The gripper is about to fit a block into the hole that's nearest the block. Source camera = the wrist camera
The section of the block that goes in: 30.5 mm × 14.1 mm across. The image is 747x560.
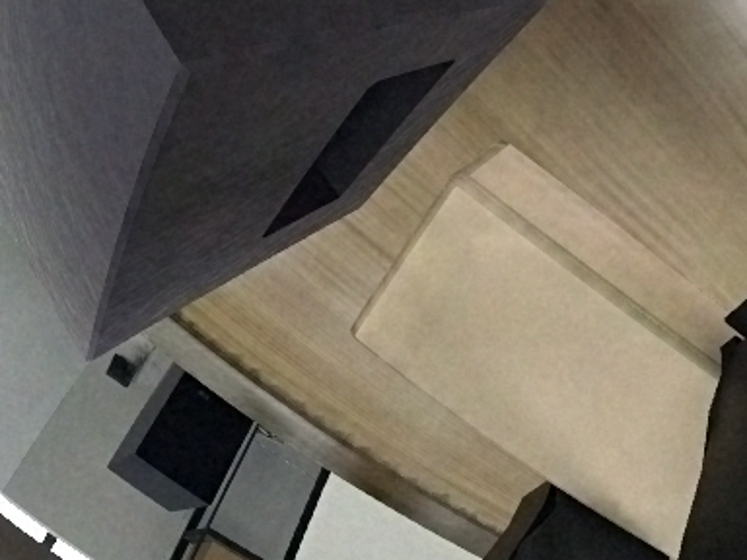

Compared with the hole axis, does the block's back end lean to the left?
no
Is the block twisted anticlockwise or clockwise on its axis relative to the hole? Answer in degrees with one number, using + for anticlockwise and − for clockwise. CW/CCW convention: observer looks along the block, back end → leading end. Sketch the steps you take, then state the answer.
Across its leading end, its midline runs from (369, 307) to (473, 146)
Matched to the hole, that would run from (374, 303) to (468, 150)
So it's rolled about 5° clockwise
Answer: -5
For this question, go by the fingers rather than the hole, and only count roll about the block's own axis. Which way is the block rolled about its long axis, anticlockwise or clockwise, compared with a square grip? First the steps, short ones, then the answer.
Across its leading end, its midline runs from (369, 307) to (473, 146)
Square in the fingers, that would run from (375, 301) to (467, 152)
So it's rolled about 6° clockwise
Answer: clockwise
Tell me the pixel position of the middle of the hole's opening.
(352, 152)
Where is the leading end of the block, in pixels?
(415, 236)
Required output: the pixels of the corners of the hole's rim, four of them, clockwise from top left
(372, 83), (459, 56), (339, 198), (259, 240)
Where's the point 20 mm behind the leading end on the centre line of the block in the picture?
(541, 333)
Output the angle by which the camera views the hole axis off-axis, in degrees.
75
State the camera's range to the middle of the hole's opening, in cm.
8.6 cm
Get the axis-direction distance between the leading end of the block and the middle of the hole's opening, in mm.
14.2
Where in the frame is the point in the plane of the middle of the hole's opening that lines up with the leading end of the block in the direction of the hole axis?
(347, 149)
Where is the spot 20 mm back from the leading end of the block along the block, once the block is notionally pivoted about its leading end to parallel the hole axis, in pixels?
(517, 358)
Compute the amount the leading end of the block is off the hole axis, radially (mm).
2.7
